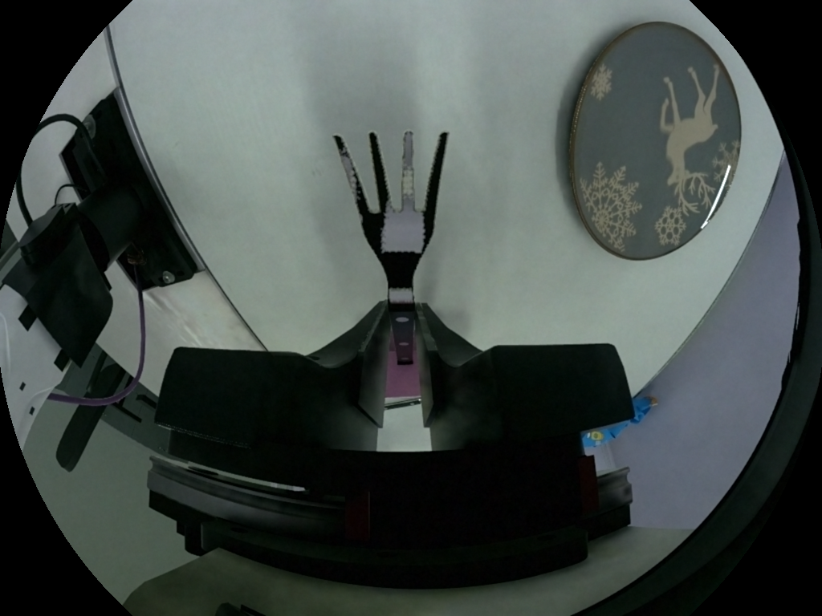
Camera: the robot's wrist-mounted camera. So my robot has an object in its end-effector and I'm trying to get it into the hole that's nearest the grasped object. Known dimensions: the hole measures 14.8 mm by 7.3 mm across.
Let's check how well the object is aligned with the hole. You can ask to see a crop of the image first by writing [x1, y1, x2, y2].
[370, 310, 470, 410]
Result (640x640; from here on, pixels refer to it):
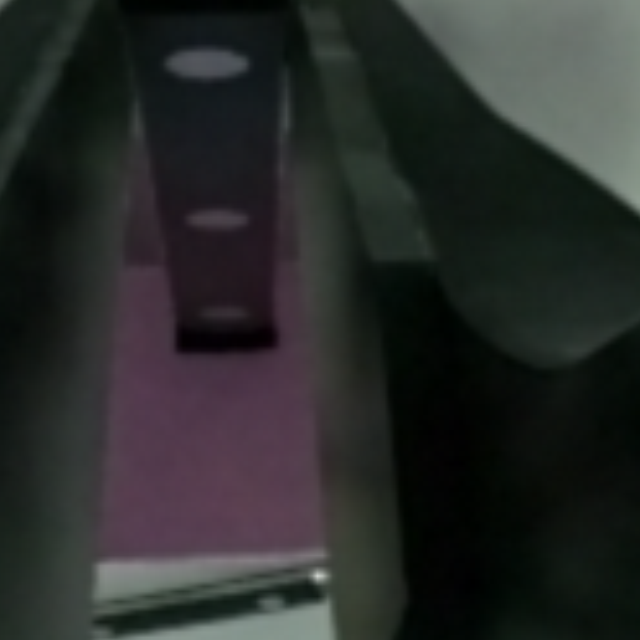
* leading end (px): (225, 312)
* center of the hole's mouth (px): (223, 325)
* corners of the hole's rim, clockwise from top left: (166, 301), (277, 296), (279, 350), (168, 354)
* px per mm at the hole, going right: 7.5
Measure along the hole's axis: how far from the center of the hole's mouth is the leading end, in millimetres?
Hard to tell when looking along the axis: roughly 0 to 23 mm. A side view would settle it.
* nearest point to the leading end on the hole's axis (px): (222, 325)
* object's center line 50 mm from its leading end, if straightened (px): (215, 243)
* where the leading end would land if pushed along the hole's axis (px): (225, 313)
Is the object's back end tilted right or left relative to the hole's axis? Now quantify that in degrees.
0 deg
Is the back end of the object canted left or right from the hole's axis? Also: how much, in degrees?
0 deg
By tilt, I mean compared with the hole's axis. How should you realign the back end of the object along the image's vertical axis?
Tilt it down
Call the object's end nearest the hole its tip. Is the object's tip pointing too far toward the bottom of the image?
Yes
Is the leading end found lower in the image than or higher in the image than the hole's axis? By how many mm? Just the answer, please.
higher, 2 mm
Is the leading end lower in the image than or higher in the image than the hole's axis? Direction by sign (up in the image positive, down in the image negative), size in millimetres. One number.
2
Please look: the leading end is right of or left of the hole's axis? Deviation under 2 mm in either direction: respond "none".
none
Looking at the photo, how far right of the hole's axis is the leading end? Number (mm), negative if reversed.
0
